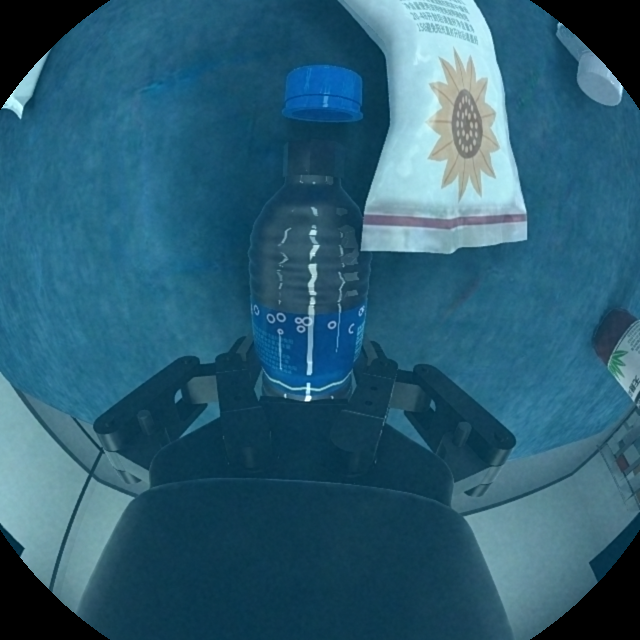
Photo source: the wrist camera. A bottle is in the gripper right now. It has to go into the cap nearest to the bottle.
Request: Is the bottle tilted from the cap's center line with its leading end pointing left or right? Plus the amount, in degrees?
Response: left, 1°
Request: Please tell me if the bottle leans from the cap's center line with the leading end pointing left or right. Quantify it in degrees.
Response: left, 1°
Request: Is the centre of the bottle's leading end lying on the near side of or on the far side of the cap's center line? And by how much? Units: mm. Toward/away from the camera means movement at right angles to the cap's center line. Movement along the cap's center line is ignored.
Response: Unclear from this view: somewhere between 2.0 mm to the near side and 8.0 mm to the far side. I'd look again from closer, or from another side.
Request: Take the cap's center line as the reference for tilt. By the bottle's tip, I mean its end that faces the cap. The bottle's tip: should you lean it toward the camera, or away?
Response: toward
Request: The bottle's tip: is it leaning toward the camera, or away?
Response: away
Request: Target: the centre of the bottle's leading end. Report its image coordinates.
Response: (314, 145)
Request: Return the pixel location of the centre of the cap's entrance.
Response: (322, 115)
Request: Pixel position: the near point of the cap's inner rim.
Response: (323, 109)
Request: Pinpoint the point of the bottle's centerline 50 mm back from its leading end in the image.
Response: (310, 255)
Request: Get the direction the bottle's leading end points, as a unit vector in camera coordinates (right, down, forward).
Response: [0.04, -0.90, -0.44]
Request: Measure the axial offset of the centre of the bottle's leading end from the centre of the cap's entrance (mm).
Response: 13.2 mm
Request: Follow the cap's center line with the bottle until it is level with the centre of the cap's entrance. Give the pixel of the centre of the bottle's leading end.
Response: (315, 116)
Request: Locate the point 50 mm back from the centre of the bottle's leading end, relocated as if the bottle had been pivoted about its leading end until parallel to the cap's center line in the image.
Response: (309, 252)
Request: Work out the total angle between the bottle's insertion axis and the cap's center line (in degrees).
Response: 7°
